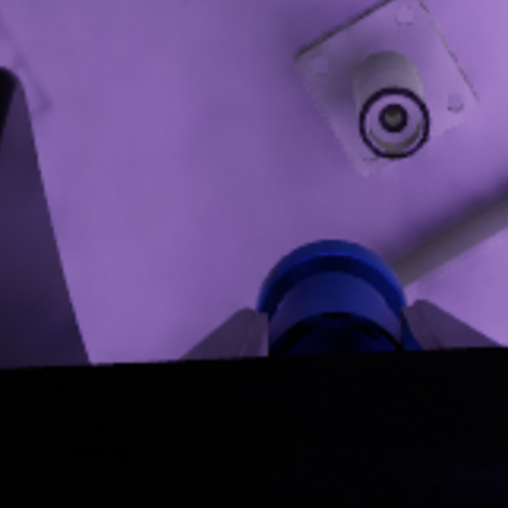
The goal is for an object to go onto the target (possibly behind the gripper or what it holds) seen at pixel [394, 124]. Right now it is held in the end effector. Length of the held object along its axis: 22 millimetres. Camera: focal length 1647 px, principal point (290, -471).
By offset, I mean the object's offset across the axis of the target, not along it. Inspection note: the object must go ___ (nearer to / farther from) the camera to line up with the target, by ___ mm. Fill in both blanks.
Nearer to, 6.1 mm
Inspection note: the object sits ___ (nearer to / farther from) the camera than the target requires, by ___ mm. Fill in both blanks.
Farther from, 6.1 mm
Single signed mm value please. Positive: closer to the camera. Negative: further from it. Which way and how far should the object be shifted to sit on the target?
6.1
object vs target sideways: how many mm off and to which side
8.9 mm, left
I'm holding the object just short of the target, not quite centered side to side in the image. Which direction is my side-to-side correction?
Rightward.
